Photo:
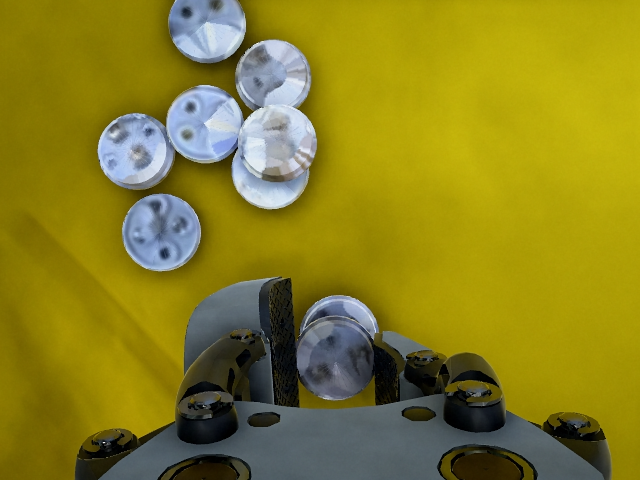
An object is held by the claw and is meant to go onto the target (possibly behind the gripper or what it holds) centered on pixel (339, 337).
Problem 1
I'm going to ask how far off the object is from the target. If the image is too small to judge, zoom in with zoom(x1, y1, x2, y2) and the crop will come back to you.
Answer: zoom(250, 270, 440, 460)
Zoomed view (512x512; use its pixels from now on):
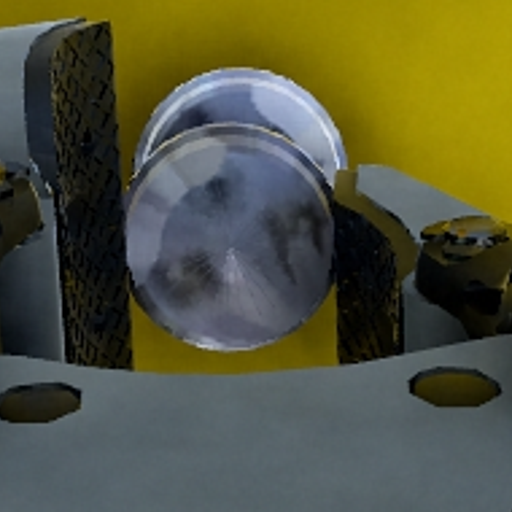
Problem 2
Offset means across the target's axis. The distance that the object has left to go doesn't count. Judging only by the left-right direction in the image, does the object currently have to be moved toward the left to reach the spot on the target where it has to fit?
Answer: No
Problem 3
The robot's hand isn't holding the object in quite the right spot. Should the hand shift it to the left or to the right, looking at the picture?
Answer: It should shift it to the right.
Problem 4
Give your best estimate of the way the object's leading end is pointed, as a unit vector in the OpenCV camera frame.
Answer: [0.01, -0.04, 1.00]
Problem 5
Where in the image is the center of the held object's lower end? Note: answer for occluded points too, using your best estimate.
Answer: (229, 232)
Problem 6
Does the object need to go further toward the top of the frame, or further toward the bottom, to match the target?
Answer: Further toward the top
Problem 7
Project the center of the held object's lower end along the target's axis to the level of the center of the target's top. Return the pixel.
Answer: (228, 227)
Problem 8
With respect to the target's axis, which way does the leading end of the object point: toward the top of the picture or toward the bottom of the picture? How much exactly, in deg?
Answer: up, 4°
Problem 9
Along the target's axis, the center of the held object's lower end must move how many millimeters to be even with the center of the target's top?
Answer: Hard to tell when looking along the axis: roughly 0 to 18 mm. A look from the side would help.
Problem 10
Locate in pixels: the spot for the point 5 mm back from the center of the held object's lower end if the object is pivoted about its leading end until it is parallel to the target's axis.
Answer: (229, 240)
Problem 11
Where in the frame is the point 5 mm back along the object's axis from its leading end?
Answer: (229, 243)
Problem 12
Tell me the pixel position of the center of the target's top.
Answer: (241, 181)
